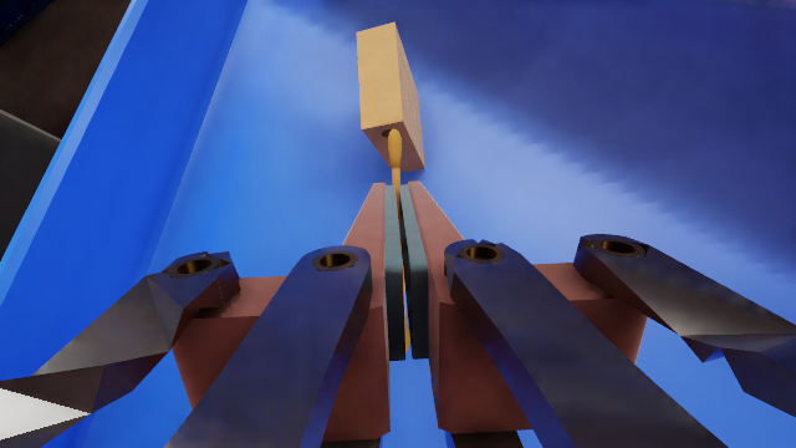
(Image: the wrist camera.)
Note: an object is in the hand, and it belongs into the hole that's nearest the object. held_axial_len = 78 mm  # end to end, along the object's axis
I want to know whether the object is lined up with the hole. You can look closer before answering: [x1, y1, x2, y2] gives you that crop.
[280, 70, 450, 240]
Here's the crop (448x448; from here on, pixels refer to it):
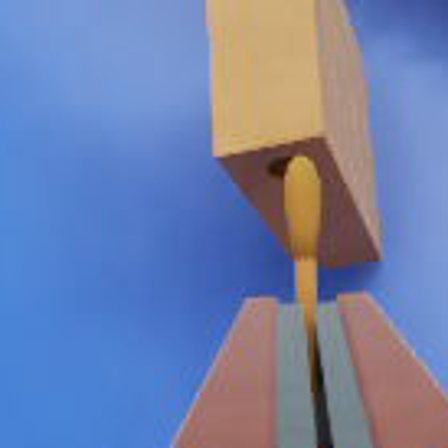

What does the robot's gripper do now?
Swing the object's back end 15° closer to the camera, pivoting on its leading end. Move the object 1.7 mm left and 8.6 mm farther from the camera. Then guide it straight in.
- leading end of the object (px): (300, 156)
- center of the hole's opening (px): (289, 167)
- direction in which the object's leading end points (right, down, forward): [-0.04, -1.00, -0.04]
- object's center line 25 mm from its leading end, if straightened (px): (314, 339)
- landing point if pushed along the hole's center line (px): (299, 134)
